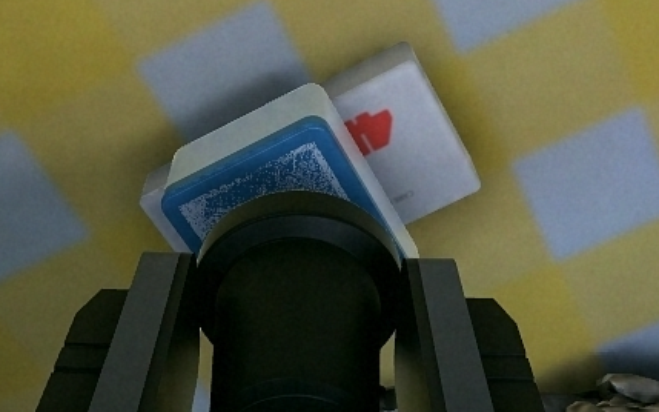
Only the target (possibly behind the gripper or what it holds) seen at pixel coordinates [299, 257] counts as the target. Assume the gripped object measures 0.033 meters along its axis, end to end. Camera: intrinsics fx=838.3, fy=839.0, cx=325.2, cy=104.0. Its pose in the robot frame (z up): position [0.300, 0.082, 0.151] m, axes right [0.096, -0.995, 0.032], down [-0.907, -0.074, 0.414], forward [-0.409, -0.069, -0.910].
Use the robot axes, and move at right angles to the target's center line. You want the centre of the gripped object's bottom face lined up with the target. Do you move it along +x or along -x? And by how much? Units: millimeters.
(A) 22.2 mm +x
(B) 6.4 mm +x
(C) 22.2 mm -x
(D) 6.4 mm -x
D

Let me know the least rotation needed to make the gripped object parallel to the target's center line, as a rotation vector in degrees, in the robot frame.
[1, 2, 0]

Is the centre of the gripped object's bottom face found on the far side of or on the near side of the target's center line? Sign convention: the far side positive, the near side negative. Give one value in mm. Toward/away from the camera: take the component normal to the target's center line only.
-6.5

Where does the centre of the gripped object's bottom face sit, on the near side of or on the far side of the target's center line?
Near side

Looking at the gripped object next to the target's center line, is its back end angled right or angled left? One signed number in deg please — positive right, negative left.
-1

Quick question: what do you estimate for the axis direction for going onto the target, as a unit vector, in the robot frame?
[0.00, 0.00, -1.00]

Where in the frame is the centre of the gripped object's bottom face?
[298, 272]

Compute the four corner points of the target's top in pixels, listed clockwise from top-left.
[151, 201], [320, 116], [436, 309], [281, 378]

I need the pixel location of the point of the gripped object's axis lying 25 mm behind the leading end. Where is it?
[294, 397]

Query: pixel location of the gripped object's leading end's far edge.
[299, 351]

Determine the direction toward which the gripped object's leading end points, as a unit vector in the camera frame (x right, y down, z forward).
[-0.01, -0.45, 0.89]

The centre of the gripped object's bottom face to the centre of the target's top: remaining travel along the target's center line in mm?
13.3 mm

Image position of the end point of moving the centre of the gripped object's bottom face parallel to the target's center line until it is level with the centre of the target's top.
[298, 225]
